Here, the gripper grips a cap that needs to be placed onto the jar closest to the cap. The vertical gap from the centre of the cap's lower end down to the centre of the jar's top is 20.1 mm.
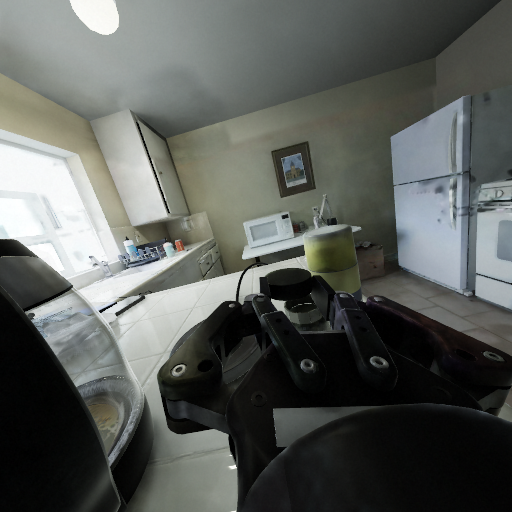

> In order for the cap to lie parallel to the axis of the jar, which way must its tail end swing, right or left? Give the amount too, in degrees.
Left, 5°
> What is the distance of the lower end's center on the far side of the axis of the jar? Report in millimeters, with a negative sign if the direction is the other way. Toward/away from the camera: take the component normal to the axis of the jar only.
-8
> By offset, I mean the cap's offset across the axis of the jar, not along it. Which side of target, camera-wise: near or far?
Near.
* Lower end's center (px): (288, 289)
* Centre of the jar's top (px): (302, 302)
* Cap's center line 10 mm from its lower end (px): (287, 279)
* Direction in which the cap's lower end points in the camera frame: [0.17, 0.96, 0.24]
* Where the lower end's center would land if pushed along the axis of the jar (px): (292, 308)
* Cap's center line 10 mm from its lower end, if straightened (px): (286, 280)
